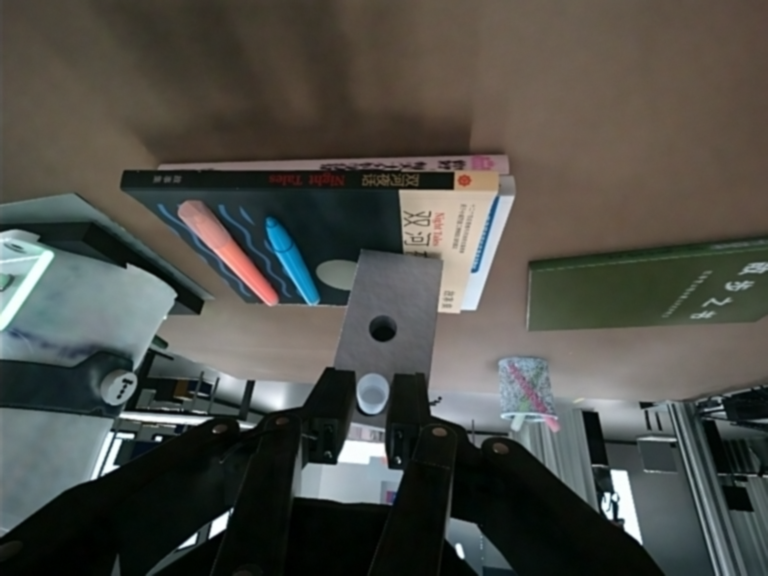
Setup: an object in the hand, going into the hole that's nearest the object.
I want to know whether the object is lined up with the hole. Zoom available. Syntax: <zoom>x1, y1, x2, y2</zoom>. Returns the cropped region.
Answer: <zoom>330, 360, 430, 460</zoom>
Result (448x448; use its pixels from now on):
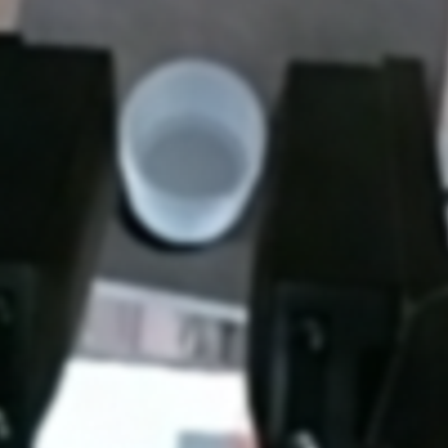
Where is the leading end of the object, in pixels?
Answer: [189, 176]
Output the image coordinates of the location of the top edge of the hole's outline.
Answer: [177, 107]
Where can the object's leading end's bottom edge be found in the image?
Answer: [188, 242]
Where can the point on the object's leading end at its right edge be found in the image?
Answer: [251, 177]
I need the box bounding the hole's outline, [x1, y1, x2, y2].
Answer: [106, 107, 245, 252]
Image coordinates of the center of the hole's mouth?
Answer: [175, 178]
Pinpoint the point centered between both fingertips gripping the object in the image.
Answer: [197, 132]
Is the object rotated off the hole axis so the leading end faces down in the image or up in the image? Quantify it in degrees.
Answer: 0.3° up
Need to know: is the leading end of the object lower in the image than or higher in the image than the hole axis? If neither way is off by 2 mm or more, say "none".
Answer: none
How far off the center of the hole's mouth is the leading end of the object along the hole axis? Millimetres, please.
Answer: Unclear from nearly end-on: about 0 to 16 mm. A look from the side would help.
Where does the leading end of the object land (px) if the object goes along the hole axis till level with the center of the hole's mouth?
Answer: [190, 178]
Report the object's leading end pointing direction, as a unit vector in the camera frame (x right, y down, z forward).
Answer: [-0.04, 0.44, 0.89]
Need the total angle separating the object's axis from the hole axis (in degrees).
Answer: 4.1
